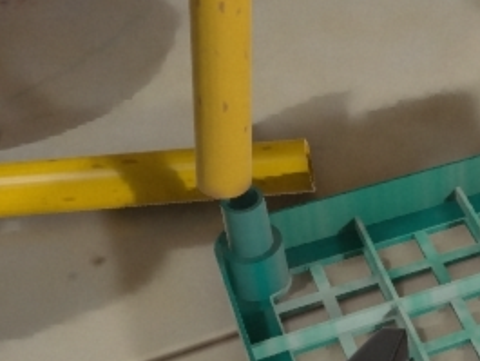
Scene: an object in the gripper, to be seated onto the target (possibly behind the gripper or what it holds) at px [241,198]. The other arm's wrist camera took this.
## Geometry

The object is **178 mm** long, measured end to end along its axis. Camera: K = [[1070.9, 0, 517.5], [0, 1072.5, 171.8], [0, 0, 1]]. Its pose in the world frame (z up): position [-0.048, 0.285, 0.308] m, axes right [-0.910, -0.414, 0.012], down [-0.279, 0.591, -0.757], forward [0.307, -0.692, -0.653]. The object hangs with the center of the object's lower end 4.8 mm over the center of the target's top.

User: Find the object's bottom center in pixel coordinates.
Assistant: (223, 180)

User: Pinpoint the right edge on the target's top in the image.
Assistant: (263, 194)

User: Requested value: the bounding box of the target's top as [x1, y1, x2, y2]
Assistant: [220, 184, 263, 213]

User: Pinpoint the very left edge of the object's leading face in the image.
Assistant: (195, 183)

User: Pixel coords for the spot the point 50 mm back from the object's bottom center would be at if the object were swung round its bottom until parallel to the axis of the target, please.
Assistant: (198, 67)

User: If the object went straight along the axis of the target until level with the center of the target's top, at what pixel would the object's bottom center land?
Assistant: (226, 190)

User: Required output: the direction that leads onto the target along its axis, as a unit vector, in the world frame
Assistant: [0.00, 0.00, -1.00]

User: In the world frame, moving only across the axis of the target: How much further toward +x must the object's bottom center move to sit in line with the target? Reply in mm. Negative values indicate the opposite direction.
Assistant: -7.8

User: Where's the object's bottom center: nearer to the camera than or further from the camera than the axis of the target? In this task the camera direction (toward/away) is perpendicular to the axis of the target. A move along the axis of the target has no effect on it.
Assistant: further

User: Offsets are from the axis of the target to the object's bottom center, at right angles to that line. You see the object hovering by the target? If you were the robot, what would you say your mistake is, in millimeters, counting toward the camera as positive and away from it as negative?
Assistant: -6.3 mm

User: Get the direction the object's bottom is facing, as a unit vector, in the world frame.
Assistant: [0.12, 0.09, -0.99]

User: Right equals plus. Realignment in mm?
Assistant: 4.8 mm

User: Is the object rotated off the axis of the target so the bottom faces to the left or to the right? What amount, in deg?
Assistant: left, 8.4°

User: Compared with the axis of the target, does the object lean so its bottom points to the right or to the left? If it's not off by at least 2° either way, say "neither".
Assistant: left
